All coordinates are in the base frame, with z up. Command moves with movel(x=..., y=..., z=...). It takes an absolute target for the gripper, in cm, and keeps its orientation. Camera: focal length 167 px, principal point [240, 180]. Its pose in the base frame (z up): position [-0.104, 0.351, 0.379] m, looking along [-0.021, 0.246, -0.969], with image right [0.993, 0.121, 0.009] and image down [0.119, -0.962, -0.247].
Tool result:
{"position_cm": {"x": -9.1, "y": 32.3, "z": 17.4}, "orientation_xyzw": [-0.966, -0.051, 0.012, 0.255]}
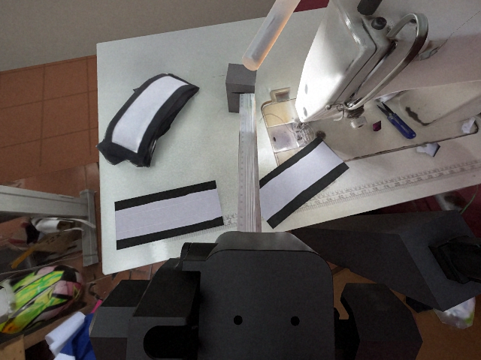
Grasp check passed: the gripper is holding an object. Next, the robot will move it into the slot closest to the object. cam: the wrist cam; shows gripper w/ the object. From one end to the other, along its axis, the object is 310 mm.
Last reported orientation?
[-0.966, -0.051, 0.012, 0.255]
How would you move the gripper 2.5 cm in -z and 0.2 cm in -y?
movel(x=-9.1, y=32.1, z=14.9)
